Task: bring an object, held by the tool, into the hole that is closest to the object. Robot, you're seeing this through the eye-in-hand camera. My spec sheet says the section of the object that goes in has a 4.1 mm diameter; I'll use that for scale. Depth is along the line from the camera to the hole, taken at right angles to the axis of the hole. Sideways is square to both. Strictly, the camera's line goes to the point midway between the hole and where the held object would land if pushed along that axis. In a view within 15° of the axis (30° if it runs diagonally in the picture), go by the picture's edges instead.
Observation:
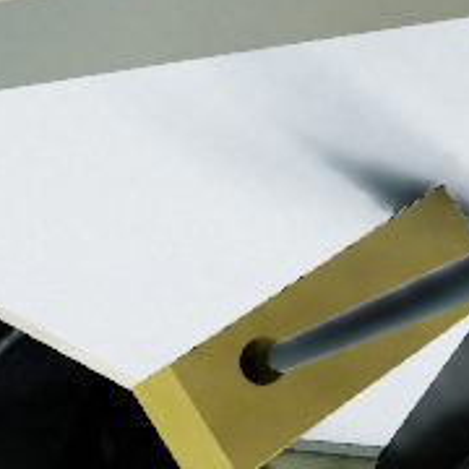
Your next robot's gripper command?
Tilt the object's rear end 4° nearer to the camera, pivoting on its leading end. Move the object 2.2 mm further from the camera. Then slide it straight in.
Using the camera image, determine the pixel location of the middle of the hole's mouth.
(263, 361)
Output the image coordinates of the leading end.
(279, 357)
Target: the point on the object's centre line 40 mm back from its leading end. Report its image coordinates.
(404, 305)
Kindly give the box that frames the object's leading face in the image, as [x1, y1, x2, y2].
[265, 342, 294, 373]
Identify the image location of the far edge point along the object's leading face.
(292, 351)
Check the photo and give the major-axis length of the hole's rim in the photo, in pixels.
49 px
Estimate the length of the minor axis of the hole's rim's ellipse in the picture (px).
47 px
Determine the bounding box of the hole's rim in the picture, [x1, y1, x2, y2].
[239, 336, 286, 385]
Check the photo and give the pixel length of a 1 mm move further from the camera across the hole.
7.3
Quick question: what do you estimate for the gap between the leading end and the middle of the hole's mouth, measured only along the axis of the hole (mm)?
13.9 mm
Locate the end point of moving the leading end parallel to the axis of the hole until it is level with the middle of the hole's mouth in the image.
(251, 373)
